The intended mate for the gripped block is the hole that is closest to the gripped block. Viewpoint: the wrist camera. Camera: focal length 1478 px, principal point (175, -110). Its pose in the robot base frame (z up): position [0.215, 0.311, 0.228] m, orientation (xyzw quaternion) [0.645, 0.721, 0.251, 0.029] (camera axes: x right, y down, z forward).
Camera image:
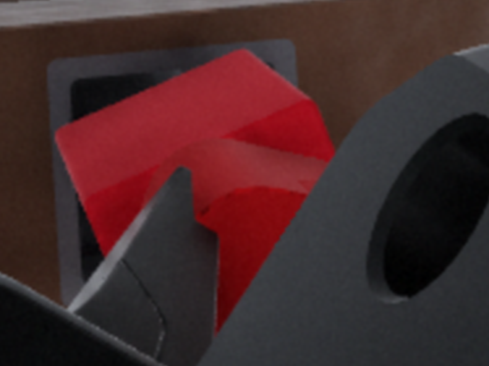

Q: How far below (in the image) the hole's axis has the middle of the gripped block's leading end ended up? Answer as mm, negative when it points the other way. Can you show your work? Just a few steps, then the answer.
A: Leading end at (189, 183), hole at (179, 172)
Gap along the axis ≈ 8.2 mm
Pushed straight in, it lands at (179, 169)
Its miss has a component of 3.9 px toward the top of the picture
Scale that way ≈ 6.54 px/mm
Offset = 3.9 / 6.54 = 0.6 mm
So: -0.6
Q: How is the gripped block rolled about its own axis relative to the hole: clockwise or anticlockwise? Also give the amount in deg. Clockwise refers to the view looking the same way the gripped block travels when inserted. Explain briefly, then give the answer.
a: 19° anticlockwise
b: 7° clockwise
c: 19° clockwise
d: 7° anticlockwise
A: Across its leading end, its midline runs from (91, 226) to (284, 140)
Matched to the hole, that would run from (84, 194) to (291, 172)
So it's rolled about 19° anticlockwise
So: a
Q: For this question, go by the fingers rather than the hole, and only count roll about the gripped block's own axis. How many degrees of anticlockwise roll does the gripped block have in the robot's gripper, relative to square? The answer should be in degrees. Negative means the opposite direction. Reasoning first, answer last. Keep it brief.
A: Across its leading end, its midline runs from (91, 226) to (284, 140)
Square in the fingers, that would run from (132, 273) to (245, 93)
So it's rolled about 35° clockwise
So: -35
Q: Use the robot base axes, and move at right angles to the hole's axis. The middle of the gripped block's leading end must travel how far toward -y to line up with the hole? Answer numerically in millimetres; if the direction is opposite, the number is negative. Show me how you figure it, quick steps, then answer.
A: Move to the right ≈ 0.1 mm, along [-0.11, 0.99, 0.12]
Move toward the bottom of the picture ≈ 0.6 mm, along [0.94, 0.06, 0.34]
y: 0.1 × 0.99 + 0.6 × 0.06 = 0.1 mm
So: -0.1
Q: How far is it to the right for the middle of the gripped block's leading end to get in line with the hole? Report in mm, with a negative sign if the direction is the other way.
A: 0.1
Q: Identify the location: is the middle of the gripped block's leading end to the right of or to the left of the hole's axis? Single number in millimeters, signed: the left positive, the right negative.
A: 0.1
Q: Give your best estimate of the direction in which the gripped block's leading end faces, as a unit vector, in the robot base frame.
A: [0.33, 0.15, -0.93]
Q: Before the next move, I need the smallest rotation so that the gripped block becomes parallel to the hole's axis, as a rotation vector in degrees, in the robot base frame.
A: [0, 0, 0]
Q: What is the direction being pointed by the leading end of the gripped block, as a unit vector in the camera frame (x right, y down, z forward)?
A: [-0.18, -0.07, 0.98]
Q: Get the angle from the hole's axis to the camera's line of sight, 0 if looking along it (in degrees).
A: 18°
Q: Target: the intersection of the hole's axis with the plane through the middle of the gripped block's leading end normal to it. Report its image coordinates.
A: (189, 187)
